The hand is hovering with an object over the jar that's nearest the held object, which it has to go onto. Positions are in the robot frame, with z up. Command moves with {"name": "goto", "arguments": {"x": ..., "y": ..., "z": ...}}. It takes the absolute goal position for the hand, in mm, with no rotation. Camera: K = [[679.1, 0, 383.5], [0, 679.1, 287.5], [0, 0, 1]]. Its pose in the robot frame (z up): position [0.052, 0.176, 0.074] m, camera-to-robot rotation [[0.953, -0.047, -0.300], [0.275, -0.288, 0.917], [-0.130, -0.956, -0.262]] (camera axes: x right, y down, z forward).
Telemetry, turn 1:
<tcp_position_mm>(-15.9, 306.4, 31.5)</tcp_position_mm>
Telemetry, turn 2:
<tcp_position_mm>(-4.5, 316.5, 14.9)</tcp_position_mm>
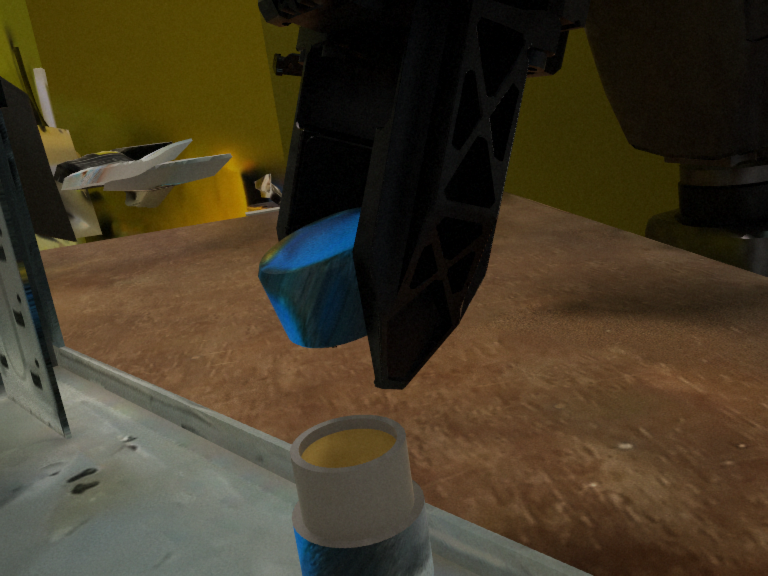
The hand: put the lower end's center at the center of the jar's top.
{"name": "goto", "arguments": {"x": -7.0, "y": 306.2, "z": -14.0}}
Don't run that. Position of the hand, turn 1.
(-15.9, 306.4, 31.5)
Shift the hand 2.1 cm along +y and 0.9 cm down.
{"name": "goto", "arguments": {"x": -4.5, "y": 337.5, "z": 5.9}}
